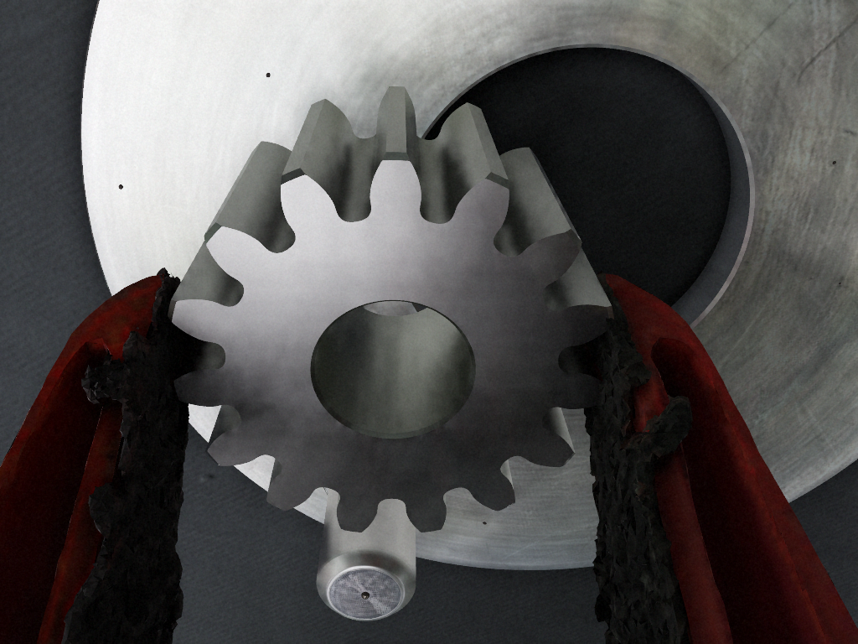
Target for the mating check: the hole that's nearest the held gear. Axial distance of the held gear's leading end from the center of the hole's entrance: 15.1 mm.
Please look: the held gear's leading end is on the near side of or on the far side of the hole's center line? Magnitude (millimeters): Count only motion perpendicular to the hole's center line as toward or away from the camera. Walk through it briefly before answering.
Leading end at (394, 261), hole at (573, 232)
Gap along the axis ≈ 15.1 mm
Pushed straight in, it lands at (396, 216)
Its miss has a component of 58.0 px to the near side
Scale that way ≈ 6.51 px/mm
Offset = 58.0 / 6.51 = 8.9 mm
Answer: 8.9 mm to the near side

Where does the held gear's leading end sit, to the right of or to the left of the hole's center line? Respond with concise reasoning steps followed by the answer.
Leading end at (394, 261), hole at (573, 232)
Gap along the axis ≈ 15.1 mm
Pushed straight in, it lands at (396, 216)
Its miss has a component of 168.2 px left
Scale that way ≈ 7.05 px/mm
Offset = 168.2 / 7.05 = 23.9 mm
Answer: left

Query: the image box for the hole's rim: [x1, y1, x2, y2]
[396, 47, 750, 380]

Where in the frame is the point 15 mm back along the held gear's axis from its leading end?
(394, 320)

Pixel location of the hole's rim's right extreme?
(752, 189)

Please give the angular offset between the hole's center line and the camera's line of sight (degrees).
26

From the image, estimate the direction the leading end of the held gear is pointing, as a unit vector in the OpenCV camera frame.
[-0.03, -0.49, 0.87]

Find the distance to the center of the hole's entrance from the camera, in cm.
11.1 cm

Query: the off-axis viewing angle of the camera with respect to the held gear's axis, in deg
25

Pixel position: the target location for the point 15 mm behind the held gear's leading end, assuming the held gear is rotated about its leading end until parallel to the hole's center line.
(392, 320)
